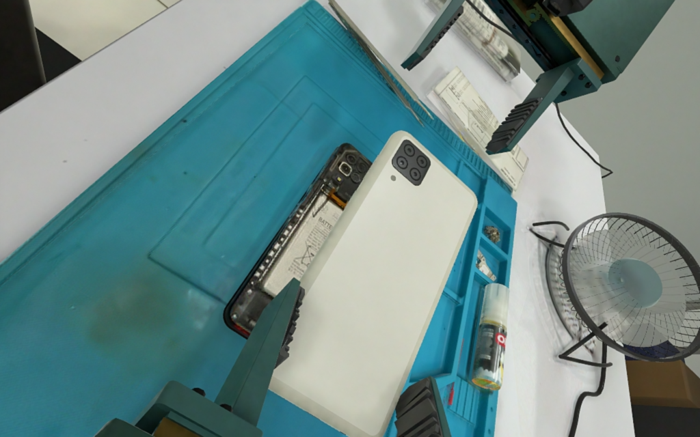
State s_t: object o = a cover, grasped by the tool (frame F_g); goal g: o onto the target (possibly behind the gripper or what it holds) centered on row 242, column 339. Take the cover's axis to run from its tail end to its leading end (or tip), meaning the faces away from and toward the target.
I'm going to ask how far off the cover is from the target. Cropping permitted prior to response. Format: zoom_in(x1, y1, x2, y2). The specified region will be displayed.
zoom_in(160, 27, 570, 437)
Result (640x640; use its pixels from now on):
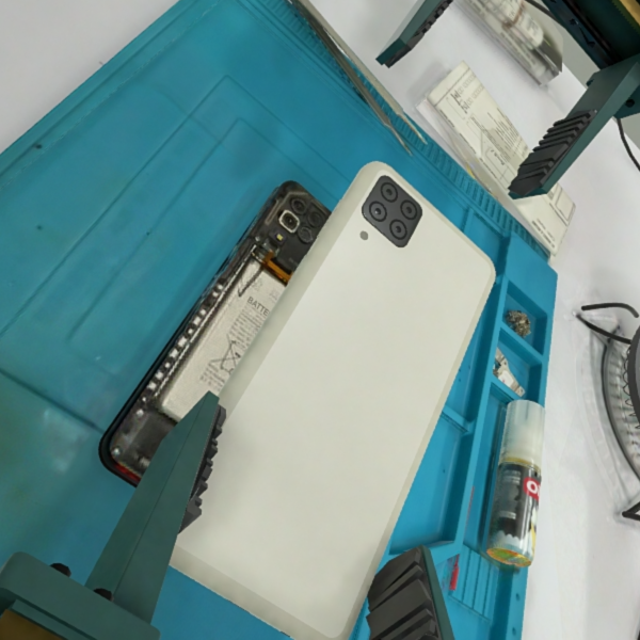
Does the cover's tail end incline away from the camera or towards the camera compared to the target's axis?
towards
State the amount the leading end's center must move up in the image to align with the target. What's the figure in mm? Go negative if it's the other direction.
+26
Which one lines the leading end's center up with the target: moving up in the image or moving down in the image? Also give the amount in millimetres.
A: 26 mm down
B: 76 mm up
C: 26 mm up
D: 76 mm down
C
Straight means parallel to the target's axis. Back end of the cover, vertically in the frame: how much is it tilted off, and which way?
5°, down
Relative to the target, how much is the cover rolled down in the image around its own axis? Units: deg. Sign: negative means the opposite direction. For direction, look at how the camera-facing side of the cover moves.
0
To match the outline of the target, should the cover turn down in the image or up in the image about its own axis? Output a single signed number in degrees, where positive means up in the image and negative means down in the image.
0
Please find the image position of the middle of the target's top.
(280, 335)
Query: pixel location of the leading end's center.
(350, 373)
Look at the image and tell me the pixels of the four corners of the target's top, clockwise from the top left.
(289, 172), (392, 264), (268, 564), (96, 453)
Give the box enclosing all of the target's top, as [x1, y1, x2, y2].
[96, 172, 392, 564]
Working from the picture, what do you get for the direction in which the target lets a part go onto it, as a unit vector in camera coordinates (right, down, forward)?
[-0.54, 0.35, 0.77]
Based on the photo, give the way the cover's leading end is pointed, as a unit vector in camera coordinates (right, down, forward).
[-0.45, 0.23, 0.86]
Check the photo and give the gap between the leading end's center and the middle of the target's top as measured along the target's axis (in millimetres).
39 mm
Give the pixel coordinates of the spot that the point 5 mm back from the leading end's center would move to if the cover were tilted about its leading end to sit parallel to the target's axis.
(359, 370)
